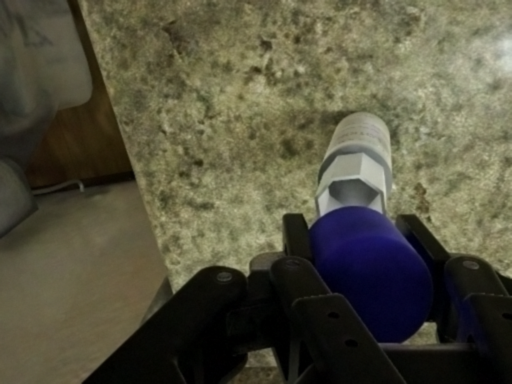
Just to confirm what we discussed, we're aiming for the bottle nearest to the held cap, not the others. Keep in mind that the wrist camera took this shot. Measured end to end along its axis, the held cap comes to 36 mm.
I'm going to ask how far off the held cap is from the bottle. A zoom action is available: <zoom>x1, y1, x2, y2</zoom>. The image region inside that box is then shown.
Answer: <zoom>220, 150, 440, 370</zoom>
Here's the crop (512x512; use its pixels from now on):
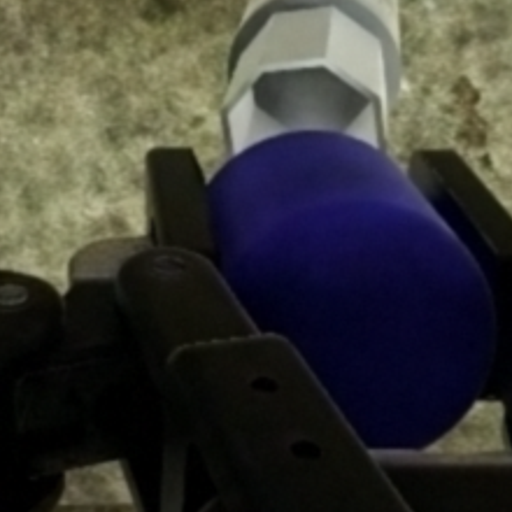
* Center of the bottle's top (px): [301, 135]
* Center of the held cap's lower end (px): [306, 244]
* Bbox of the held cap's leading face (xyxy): [187, 130, 425, 352]
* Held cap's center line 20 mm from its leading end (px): [334, 301]
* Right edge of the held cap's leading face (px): [424, 252]
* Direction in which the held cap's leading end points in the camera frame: [0.01, -0.25, 0.97]
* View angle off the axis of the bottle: 23 degrees
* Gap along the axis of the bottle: 33.2 mm
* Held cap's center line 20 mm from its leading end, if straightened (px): [298, 314]
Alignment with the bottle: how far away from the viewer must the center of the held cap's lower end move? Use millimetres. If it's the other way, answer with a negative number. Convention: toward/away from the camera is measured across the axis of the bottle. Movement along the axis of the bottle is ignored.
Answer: -3.6
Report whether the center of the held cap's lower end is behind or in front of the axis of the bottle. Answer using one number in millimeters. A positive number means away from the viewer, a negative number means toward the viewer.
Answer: 3.6
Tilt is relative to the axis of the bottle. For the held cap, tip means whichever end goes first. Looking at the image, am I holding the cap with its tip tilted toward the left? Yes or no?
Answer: Yes
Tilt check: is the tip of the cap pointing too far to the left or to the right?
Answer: left
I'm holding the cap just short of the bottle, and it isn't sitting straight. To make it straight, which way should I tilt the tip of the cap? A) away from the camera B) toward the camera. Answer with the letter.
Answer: B
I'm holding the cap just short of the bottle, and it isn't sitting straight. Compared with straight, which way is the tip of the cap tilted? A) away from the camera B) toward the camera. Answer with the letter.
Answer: A
